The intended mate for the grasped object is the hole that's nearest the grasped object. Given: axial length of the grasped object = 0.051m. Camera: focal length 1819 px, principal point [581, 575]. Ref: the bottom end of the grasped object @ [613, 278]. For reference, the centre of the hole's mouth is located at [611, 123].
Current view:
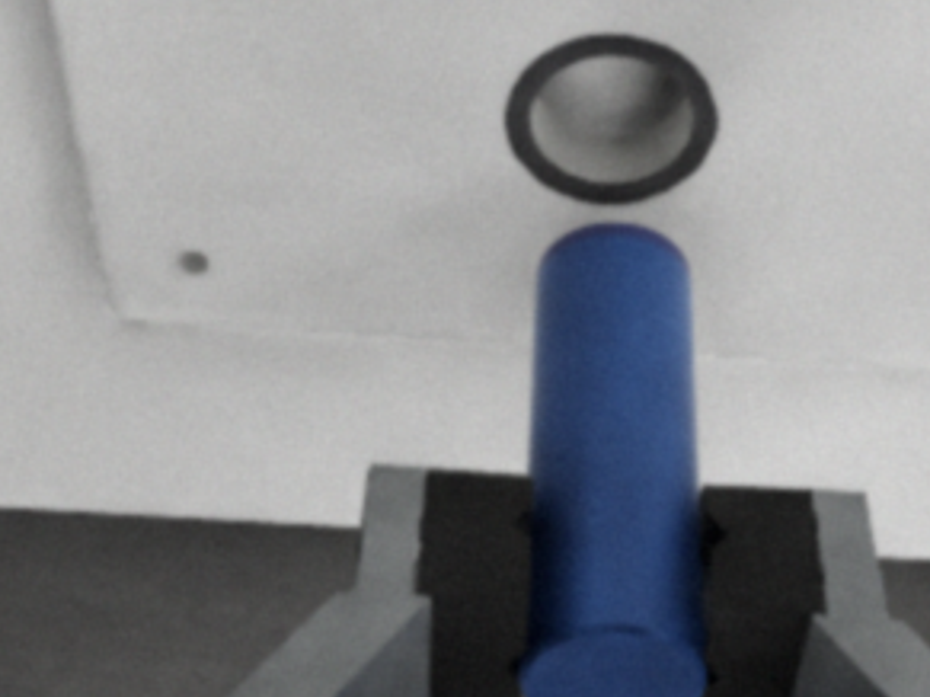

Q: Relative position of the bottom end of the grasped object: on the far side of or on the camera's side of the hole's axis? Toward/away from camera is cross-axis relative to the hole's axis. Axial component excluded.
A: Far side
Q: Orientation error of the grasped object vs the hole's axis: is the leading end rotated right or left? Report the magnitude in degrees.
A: 0°
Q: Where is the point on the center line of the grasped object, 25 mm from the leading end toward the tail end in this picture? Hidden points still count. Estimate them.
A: [613, 461]
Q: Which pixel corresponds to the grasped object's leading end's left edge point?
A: [535, 278]
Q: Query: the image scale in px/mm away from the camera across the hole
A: 7.8
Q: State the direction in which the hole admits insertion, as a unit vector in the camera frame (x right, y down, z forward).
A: [0.02, -0.80, 0.60]
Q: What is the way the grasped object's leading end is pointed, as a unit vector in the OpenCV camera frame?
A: [0.01, -0.79, 0.62]
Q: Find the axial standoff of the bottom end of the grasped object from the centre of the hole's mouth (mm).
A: 12.3
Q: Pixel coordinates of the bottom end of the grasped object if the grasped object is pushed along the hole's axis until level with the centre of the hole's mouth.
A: [614, 197]
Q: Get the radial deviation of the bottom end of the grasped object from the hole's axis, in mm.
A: 9.9
